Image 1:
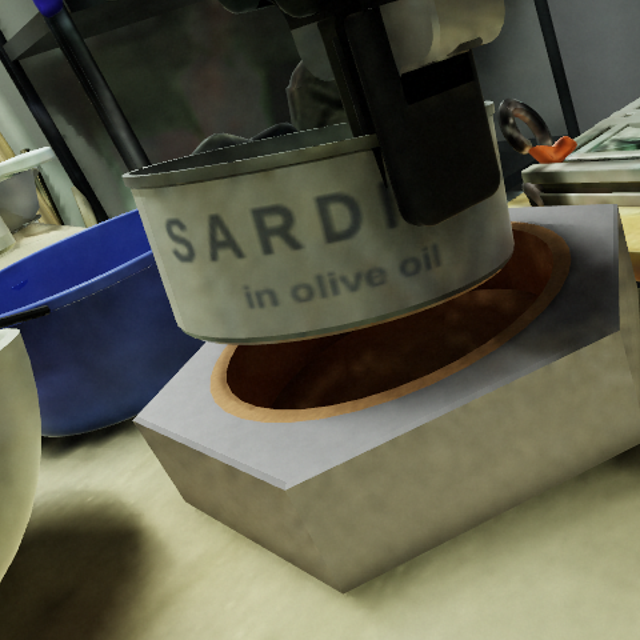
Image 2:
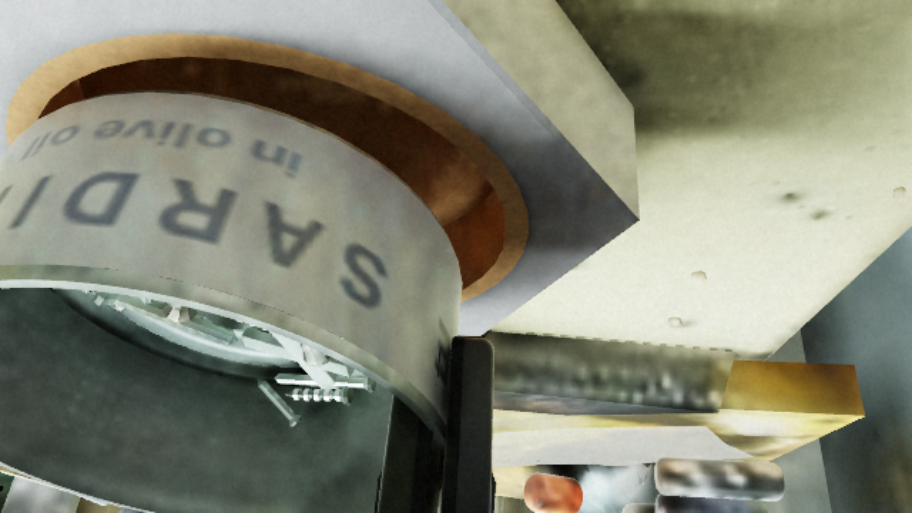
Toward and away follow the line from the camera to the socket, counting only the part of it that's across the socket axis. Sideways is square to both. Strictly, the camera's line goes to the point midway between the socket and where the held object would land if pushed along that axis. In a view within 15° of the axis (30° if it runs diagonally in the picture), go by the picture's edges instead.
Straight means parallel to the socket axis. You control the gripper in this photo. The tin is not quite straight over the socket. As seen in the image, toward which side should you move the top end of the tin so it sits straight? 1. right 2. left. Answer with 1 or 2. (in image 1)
2

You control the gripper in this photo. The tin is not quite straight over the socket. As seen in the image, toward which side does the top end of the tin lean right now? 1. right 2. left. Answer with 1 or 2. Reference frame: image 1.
1

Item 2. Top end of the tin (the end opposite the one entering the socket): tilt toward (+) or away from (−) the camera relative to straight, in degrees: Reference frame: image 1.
-5°

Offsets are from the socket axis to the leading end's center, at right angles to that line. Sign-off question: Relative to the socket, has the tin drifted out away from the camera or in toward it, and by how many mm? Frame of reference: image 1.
Out away from the camera, 4.2 mm

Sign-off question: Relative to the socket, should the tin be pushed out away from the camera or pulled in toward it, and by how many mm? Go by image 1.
In toward the camera, 4.2 mm

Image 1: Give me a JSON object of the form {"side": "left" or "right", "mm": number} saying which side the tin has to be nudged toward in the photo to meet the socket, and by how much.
{"side": "right", "mm": 6.1}
